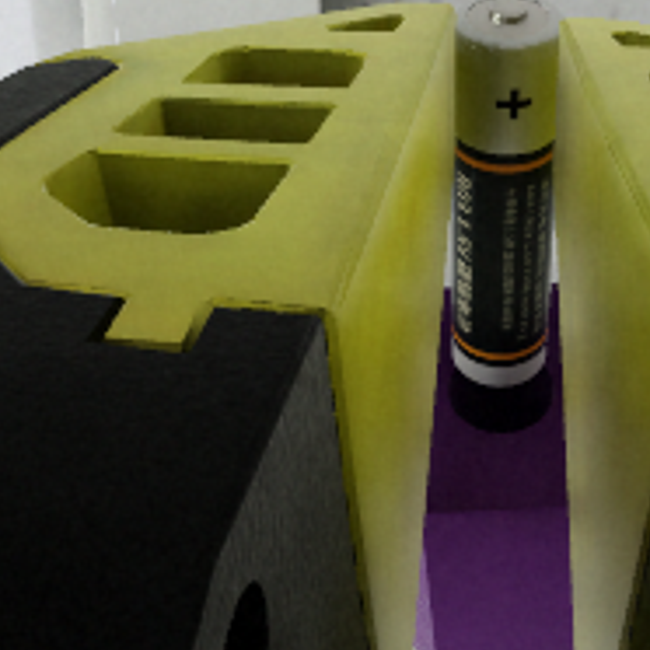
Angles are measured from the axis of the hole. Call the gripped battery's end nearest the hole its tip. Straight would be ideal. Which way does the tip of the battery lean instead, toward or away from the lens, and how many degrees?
Toward the lens, 5°
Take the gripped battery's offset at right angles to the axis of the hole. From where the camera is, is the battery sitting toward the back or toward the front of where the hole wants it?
back
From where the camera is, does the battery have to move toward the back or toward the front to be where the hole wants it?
front
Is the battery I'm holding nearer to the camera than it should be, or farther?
It's farther than it should be.
